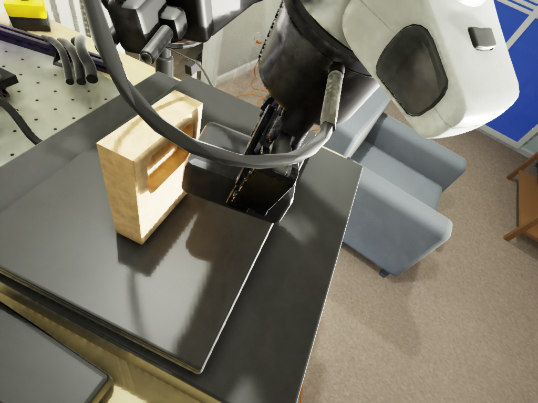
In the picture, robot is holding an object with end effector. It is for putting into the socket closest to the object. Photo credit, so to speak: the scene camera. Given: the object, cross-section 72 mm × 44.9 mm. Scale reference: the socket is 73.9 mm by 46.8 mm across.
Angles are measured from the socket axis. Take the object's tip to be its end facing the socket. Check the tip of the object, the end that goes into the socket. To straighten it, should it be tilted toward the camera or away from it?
Away from it
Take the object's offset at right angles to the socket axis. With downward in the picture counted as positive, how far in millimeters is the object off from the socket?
-12.1 mm
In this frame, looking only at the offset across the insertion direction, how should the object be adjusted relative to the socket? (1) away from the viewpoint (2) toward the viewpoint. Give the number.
2
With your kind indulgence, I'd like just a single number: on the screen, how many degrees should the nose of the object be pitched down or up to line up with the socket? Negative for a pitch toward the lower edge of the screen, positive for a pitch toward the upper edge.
+5°
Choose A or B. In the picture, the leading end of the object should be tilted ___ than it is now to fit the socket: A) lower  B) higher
B
